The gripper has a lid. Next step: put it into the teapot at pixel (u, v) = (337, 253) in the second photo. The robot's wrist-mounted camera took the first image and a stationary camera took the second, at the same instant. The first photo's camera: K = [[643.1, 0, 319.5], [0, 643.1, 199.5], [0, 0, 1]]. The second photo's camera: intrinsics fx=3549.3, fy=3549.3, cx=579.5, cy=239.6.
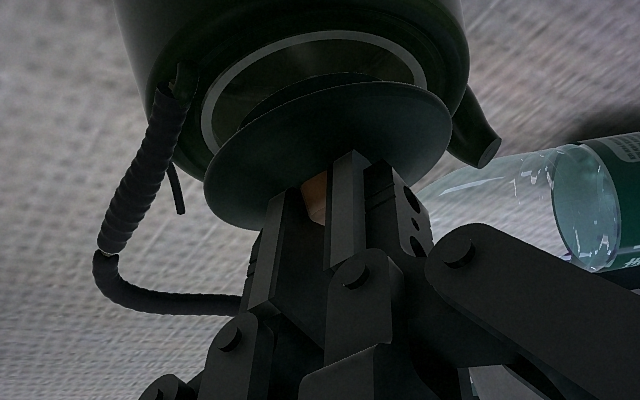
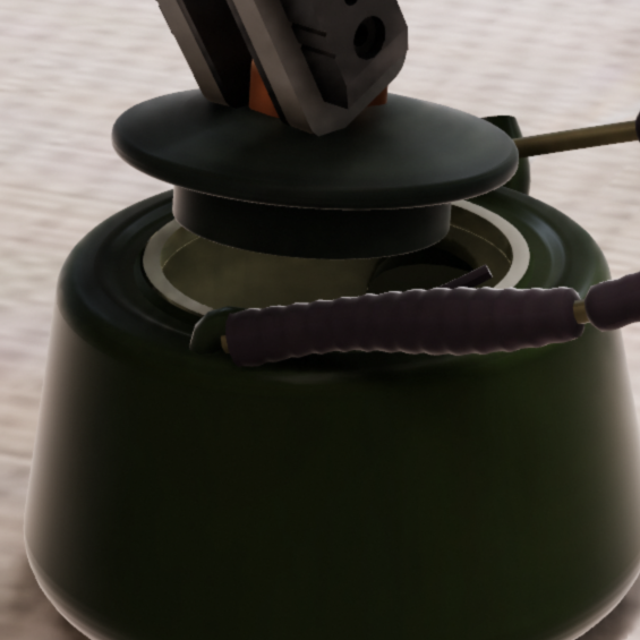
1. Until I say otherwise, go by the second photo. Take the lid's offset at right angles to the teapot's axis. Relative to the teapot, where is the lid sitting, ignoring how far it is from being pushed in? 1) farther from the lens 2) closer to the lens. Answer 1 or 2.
2
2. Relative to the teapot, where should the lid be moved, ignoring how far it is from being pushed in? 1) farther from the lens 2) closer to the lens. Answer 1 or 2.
1
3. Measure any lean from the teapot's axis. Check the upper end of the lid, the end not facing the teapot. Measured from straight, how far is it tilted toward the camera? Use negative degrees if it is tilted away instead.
-6°
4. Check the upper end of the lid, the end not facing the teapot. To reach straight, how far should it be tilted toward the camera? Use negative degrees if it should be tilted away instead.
6°
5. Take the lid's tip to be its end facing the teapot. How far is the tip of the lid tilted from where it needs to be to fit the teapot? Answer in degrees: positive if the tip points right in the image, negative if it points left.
-4°
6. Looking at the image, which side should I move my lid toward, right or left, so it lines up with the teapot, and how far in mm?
Right, 3.8 mm
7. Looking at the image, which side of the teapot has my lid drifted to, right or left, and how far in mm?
Left, 3.8 mm
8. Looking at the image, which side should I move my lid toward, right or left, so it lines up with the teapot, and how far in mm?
Right, 3.8 mm
